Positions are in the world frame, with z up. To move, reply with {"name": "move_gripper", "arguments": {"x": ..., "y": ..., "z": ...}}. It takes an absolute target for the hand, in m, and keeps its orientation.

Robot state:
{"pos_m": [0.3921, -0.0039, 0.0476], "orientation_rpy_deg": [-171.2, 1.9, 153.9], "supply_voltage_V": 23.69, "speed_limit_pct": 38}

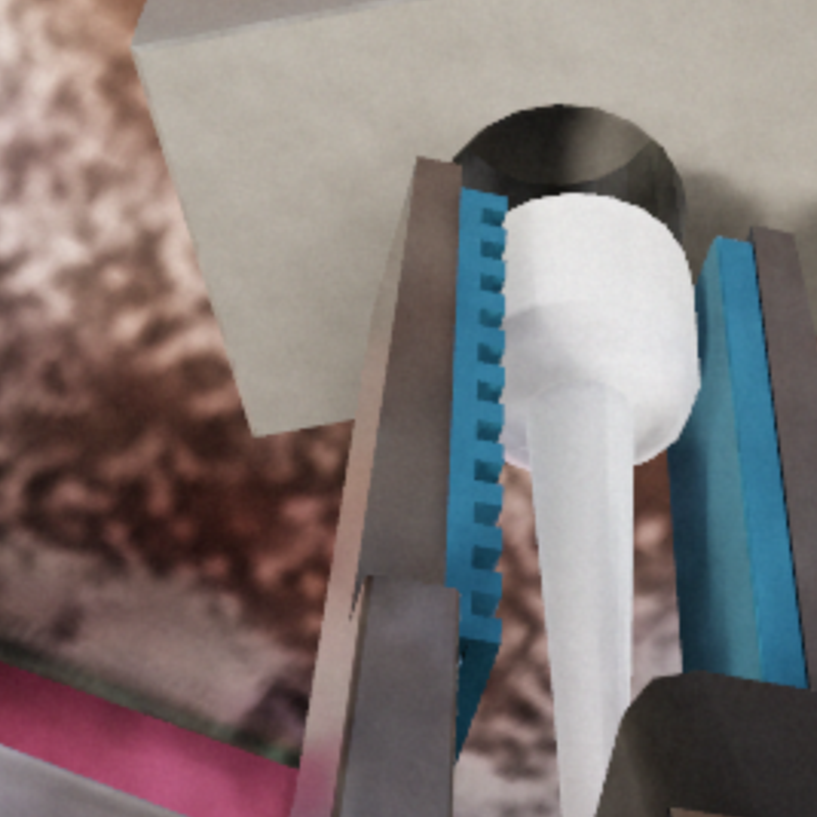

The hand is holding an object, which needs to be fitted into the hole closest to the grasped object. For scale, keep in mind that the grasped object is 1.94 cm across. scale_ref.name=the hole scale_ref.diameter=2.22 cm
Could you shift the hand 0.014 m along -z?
{"name": "move_gripper", "arguments": {"x": 0.3921, "y": -0.0039, "z": 0.0336}}

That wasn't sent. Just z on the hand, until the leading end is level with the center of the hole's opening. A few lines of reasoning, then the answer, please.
Now at [0.3921, -0.0039, 0.0476]
Move by [0.0000, 0.0000, -0.0149]
x: 0.3921 + 0.0000 = 0.3921
y: -0.0039 + 0.0000 = -0.0039
z: 0.0476 - 0.0149 = 0.0327
Answer: {"name": "move_gripper", "arguments": {"x": 0.3921, "y": -0.0039, "z": 0.0327}}
